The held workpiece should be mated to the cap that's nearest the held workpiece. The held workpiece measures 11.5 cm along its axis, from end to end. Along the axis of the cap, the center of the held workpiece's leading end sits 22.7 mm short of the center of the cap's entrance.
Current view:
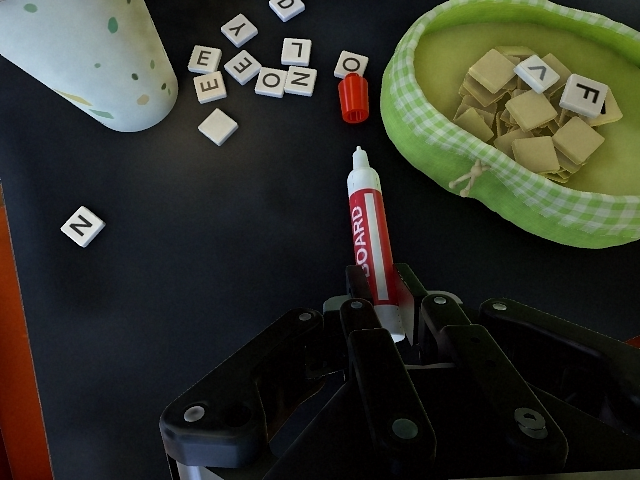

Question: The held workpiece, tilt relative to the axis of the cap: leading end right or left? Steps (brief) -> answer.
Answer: Leading end at [358, 146]
50 mm back along its center line: [368, 216]
If it were straight, that would be at [366, 227]
The difference has a component of 2.9 px right
At about 1.85 px/mm, that's 2.9 / 1.85 = 1.6 mm
Its rear end leans asin(1.6 / 50) = 2° that way, so its leading end points left
Final answer: Left

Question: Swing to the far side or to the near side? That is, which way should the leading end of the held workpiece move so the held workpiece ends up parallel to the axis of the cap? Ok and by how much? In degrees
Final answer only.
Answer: Near side, 16 degrees

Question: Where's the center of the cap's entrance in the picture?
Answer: [355, 116]

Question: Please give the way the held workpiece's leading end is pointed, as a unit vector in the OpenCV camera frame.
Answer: [-0.05, -0.87, 0.49]

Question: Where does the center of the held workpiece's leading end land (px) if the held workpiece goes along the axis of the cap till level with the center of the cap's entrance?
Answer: [355, 113]
